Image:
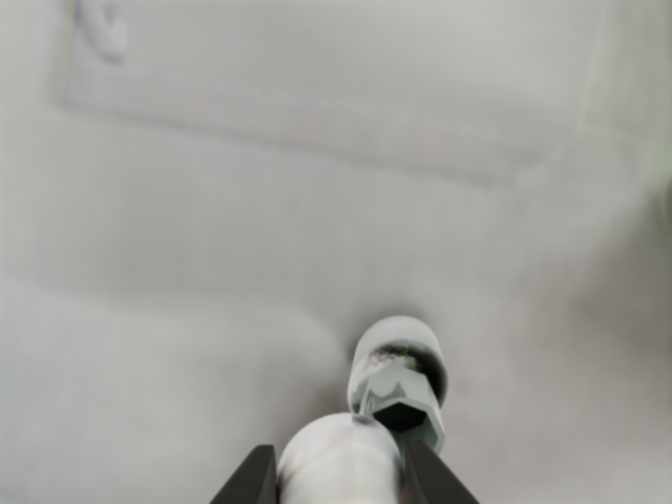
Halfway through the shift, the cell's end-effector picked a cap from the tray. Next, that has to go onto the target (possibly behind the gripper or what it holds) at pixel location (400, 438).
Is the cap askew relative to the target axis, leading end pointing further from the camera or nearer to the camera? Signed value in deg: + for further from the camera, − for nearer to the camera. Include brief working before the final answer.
If it were straight, the cap would be seen about 23° from end-on
It's seen about 27° from end-on
Its back end leans 27 - 23 = 4° further from the camera, so its leading end points nearer to the camera
So: -4

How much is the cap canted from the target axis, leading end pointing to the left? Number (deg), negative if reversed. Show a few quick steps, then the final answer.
Leading end at x=338, y=467
10 mm back along its center line: x=340, y=496
If it were straight, that would be at x=334, y=492
The difference has a component of 6.5 px to the right
At about 6.18 px/mm, that's 6.5 / 6.18 = 1.1 mm
Its back end leans asin(1.1 / 10) = 6° that way, so its leading end points to the left
So: 6

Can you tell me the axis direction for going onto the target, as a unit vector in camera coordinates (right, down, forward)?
[0.08, -0.08, 0.99]

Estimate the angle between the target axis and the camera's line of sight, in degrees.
20°

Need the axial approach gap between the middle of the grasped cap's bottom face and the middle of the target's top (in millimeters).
14.1 mm

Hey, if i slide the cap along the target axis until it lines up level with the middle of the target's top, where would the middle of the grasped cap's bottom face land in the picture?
x=344, y=439

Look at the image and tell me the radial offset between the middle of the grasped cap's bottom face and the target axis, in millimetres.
11.1 mm
